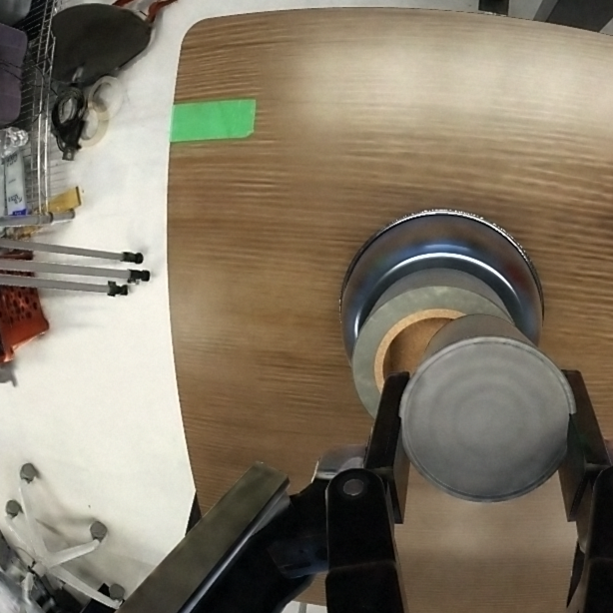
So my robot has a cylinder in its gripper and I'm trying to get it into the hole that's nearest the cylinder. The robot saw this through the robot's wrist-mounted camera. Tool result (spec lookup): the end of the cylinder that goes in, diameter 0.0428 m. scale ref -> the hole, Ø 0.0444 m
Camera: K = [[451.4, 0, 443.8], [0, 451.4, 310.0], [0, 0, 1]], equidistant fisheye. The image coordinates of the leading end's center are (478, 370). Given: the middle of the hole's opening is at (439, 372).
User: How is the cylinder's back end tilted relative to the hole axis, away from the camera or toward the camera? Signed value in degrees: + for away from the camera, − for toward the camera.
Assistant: -10
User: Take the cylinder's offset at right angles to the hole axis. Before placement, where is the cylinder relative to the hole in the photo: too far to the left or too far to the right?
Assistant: It's too far to the right.
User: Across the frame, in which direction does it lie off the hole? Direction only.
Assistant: right
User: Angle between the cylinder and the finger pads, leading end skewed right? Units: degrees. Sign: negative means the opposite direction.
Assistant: -1
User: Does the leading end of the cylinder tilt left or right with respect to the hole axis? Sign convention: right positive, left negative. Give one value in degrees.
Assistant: 1
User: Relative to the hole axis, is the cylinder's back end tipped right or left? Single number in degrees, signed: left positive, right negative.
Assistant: 1
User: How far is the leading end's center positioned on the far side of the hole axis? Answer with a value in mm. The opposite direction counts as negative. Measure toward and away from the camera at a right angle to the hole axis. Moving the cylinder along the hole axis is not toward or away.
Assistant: -1.8
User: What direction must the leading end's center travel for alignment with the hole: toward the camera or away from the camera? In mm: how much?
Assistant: away, 1.8 mm
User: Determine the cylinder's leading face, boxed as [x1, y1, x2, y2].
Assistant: [421, 313, 535, 424]
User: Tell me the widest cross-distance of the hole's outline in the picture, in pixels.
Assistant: 113 px
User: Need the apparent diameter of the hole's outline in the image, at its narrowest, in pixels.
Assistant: 104 px
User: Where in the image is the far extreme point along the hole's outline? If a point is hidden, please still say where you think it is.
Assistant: (444, 422)
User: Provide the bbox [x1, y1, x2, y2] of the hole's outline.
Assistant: [382, 317, 495, 421]
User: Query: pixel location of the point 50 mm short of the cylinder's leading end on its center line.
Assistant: (485, 408)
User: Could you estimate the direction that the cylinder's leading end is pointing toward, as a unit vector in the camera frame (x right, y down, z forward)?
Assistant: [0.04, -0.07, 1.00]
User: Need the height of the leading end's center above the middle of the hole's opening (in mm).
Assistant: 6.5 mm
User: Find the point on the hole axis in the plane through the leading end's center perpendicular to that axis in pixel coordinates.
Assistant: (439, 378)
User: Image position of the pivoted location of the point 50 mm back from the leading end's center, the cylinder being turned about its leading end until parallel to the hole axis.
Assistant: (492, 438)
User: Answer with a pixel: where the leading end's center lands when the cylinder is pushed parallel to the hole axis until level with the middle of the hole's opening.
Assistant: (477, 364)
